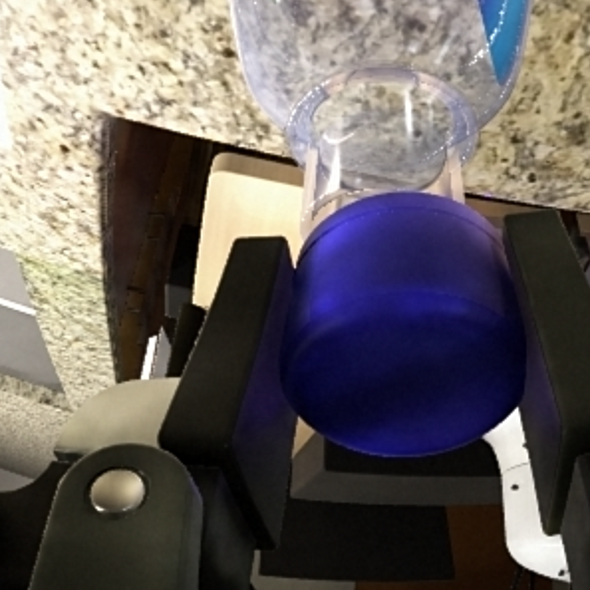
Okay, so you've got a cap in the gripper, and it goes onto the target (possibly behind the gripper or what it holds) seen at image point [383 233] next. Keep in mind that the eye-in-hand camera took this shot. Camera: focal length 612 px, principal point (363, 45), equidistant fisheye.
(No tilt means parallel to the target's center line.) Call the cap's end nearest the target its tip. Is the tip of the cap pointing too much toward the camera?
No
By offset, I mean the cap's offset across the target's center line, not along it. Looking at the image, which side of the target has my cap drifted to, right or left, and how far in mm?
Right, 3 mm
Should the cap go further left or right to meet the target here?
left
